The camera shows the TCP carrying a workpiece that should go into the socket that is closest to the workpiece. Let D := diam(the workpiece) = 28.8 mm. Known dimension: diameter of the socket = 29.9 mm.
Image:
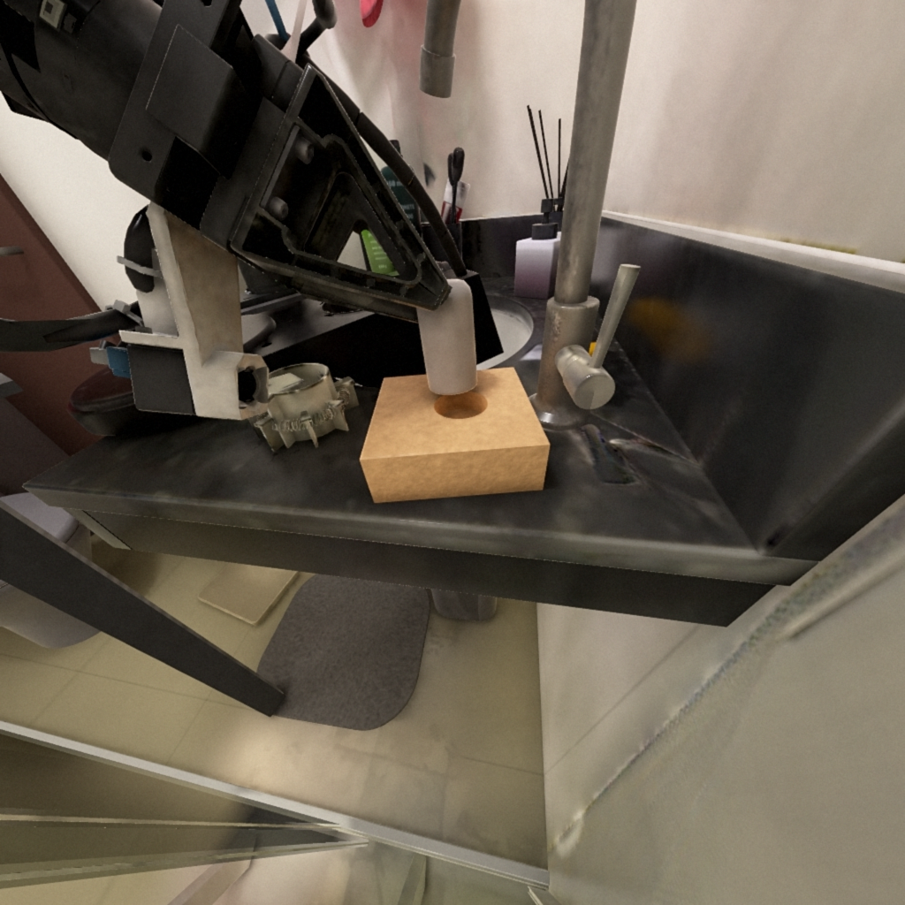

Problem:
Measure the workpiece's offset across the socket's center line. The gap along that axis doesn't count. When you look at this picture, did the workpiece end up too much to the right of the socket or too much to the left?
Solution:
left
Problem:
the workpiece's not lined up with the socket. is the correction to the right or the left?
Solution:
to the right
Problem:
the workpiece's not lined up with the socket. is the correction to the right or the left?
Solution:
to the right
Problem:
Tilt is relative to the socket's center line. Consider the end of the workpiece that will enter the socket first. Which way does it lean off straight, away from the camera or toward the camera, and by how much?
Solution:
Toward the camera, 6°
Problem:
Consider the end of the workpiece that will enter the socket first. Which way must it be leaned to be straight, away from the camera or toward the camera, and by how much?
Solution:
Away from the camera, 6°
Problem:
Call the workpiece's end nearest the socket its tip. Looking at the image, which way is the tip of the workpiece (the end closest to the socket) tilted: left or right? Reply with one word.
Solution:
right
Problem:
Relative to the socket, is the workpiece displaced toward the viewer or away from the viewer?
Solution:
Away from the viewer
